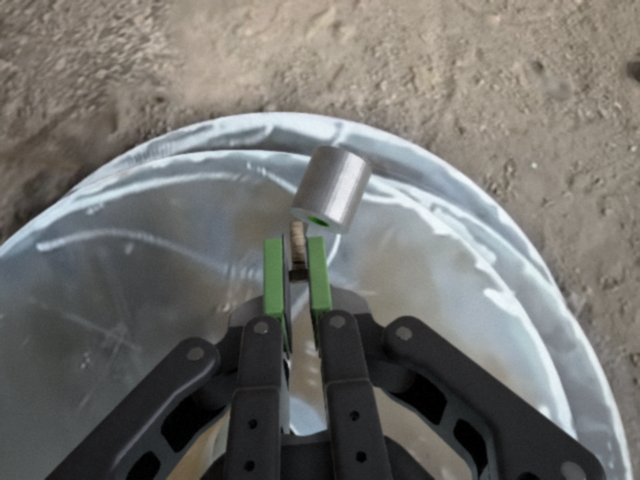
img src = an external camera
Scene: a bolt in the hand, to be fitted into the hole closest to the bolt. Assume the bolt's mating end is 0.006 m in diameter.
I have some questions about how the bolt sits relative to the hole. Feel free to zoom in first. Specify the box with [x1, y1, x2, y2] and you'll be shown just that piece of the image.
[220, 210, 330, 320]
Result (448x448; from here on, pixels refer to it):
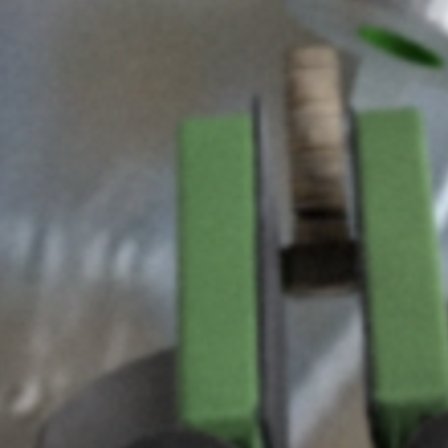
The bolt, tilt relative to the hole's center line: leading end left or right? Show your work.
Leading end at (310, 50)
20 mm back along its center line: (322, 243)
If it were straight, that would be at (234, 230)
The difference has a component of 86.1 px right
At about 9.98 px/mm, that's 86.1 / 9.98 = 8.6 mm
Its rear end leans asin(8.6 / 20) = 25° that way, so its leading end points left
Answer: Left
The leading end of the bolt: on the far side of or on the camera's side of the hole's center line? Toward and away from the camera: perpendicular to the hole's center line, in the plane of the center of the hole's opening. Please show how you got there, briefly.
Leading end at (310, 50), hole at (400, 47)
Gap along the axis ≈ 2.9 mm
Pushed straight in, it lands at (321, 24)
Its miss has a component of 9.3 px away from the camera
Scale that way ≈ 2.15 px/mm
Offset = 9.3 / 2.15 = 4.3 mm
Answer: Far side
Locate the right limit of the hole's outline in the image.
(440, 64)
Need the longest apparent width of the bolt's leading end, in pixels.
59
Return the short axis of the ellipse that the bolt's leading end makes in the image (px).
14
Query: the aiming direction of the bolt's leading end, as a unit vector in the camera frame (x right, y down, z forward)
[-0.07, -0.98, 0.20]
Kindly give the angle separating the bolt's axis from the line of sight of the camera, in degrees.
76
